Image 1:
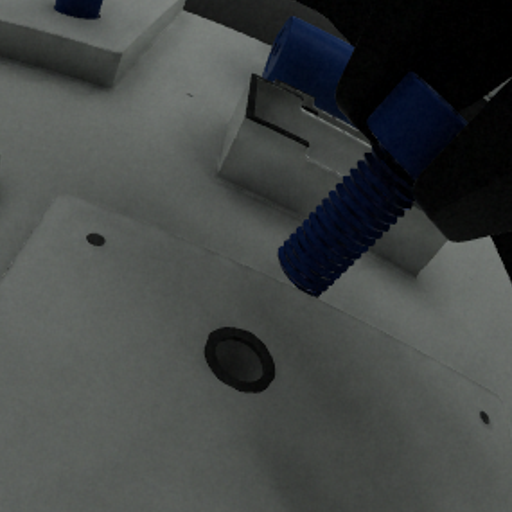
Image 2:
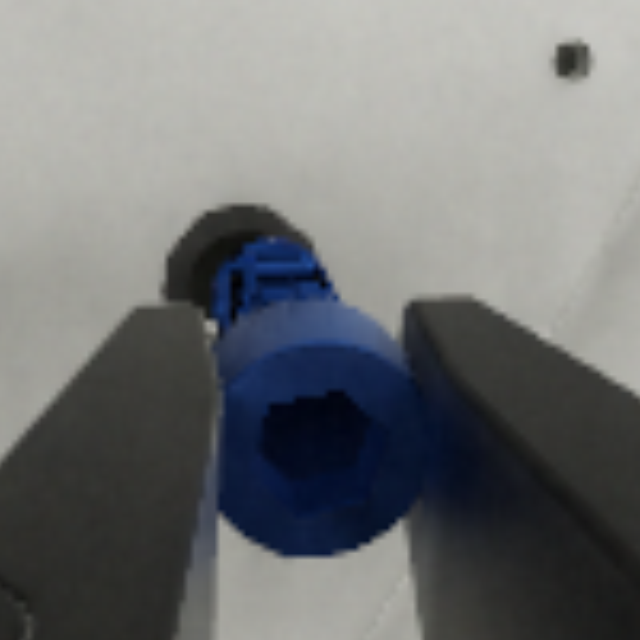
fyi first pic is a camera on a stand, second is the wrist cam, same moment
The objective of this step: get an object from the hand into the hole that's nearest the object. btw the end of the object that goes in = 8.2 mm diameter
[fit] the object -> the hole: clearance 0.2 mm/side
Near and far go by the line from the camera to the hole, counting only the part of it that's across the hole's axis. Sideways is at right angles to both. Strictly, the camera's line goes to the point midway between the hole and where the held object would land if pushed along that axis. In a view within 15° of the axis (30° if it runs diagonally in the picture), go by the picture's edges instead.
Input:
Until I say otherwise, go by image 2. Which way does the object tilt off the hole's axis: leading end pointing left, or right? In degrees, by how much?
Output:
right, 3°
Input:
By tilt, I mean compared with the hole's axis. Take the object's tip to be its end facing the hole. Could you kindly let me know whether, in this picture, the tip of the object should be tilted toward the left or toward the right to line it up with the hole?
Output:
The tip should be tilted toward the left.
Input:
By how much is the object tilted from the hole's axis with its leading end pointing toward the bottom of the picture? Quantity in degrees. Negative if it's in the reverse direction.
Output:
-10
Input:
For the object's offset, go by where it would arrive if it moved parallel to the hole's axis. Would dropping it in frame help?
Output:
Yes
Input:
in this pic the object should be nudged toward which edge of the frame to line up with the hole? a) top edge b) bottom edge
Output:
b
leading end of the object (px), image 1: (299,272)
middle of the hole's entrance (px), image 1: (241,358)
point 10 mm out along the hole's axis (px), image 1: (270,319)
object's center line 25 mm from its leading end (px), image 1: (434,133)
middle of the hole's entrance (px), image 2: (243,286)
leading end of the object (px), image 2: (270,294)
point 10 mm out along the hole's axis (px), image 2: (261,304)
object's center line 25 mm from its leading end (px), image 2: (311,428)
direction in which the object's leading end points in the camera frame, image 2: [0.04, -0.22, 0.98]
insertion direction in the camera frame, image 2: [-0.01, -0.05, 1.00]
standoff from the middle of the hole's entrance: 21.1 mm
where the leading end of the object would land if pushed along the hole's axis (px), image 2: (231,257)
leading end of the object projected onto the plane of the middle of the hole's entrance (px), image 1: (231,364)
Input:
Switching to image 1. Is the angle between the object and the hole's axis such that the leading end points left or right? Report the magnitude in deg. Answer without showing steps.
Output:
left, 8°
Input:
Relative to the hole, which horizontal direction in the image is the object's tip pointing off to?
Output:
Left
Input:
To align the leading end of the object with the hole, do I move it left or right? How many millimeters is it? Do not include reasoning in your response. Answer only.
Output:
right, 0.6 mm
